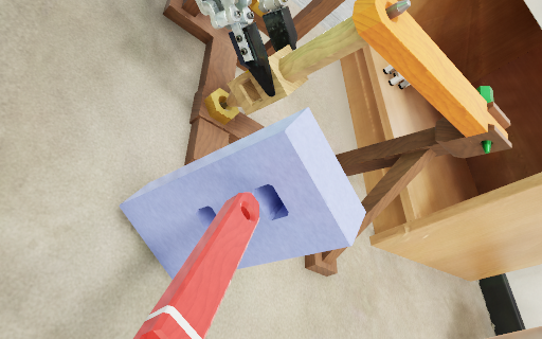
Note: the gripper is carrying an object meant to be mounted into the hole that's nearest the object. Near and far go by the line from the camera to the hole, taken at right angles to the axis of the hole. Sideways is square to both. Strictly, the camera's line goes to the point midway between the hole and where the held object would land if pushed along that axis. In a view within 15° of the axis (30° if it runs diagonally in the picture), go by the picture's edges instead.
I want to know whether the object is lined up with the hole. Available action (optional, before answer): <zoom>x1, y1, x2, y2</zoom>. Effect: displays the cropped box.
<zoom>160, 110, 350, 300</zoom>
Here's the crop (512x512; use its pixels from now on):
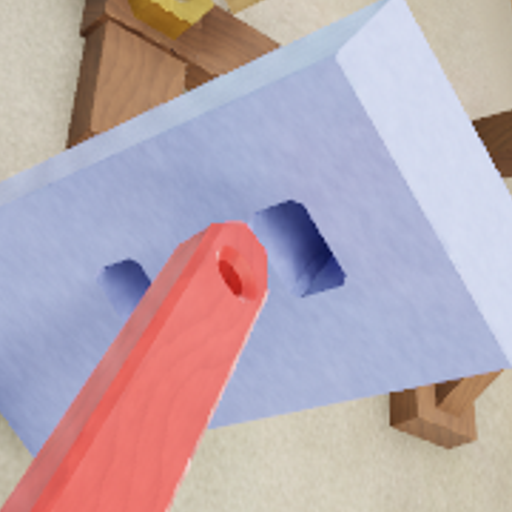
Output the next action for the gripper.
Tilt the object's tail end 7° left and 14° away from the camera, pivoting on its leading end. Turn it 6° clockwise, as seen from its tail end. Move the object 10.0 mm right. Then guide it straight in.
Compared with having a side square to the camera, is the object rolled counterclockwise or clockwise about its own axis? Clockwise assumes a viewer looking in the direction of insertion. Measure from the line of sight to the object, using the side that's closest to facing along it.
Clockwise
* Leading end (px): (235, 247)
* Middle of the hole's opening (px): (296, 249)
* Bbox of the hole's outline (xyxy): [242, 196, 351, 300]
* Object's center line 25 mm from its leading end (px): (201, 309)
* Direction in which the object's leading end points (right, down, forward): [0.20, -0.37, 0.91]
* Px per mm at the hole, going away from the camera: 3.5
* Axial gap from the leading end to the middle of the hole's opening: 12.3 mm
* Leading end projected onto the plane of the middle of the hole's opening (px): (262, 216)
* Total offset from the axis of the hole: 10.1 mm
